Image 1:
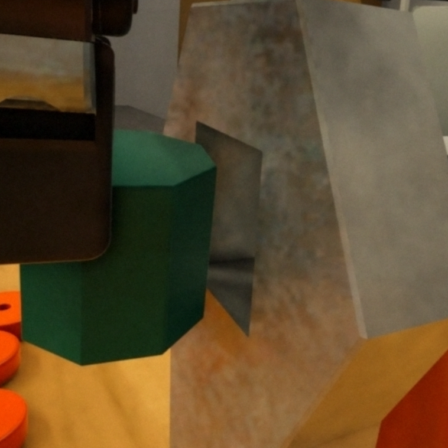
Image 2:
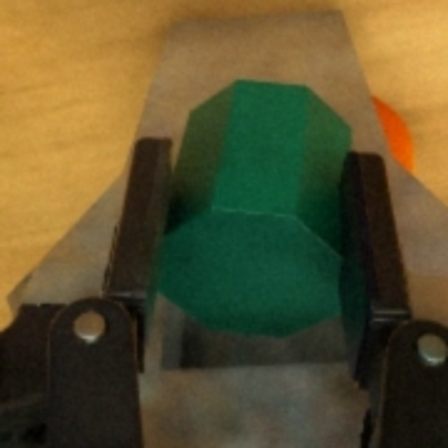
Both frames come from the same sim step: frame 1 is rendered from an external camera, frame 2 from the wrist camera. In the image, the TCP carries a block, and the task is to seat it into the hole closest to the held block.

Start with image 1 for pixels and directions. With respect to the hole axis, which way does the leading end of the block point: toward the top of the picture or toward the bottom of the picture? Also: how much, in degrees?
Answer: Down, 2°
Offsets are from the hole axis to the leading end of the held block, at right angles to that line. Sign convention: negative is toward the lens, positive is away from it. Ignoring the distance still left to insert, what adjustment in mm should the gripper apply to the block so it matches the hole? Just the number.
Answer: -1.2
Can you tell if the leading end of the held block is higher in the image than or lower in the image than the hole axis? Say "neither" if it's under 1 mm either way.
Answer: Lower
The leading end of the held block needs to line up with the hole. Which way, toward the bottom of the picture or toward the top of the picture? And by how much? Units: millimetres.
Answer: Up, 2.6 mm
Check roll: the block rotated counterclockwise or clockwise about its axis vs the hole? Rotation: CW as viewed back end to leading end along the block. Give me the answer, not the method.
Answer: Clockwise
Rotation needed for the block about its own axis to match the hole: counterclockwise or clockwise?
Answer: Counterclockwise
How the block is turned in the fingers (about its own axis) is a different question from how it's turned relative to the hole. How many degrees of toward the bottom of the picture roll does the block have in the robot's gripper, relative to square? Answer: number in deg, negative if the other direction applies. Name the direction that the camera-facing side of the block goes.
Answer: +6
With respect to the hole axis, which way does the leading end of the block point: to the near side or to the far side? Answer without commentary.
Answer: Near side
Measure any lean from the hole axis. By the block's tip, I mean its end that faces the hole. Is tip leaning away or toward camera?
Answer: toward
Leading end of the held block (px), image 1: (203, 231)
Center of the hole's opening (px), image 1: (219, 218)
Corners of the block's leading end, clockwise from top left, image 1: (200, 142), (219, 168), (205, 322), (189, 281)
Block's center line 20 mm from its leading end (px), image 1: (112, 236)
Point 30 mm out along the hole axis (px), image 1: (83, 230)
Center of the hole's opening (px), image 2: (256, 282)
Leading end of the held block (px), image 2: (256, 261)
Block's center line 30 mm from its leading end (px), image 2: (261, 167)
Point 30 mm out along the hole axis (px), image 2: (244, 190)
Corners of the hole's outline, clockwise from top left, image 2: (175, 218), (338, 209), (355, 361), (159, 370)
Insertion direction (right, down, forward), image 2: [0.09, 0.80, 0.59]
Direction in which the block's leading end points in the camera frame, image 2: [-0.03, 0.80, 0.59]
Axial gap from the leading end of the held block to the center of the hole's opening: 3.9 mm
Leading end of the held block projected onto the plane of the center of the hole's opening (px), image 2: (257, 272)
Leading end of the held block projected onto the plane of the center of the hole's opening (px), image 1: (218, 229)
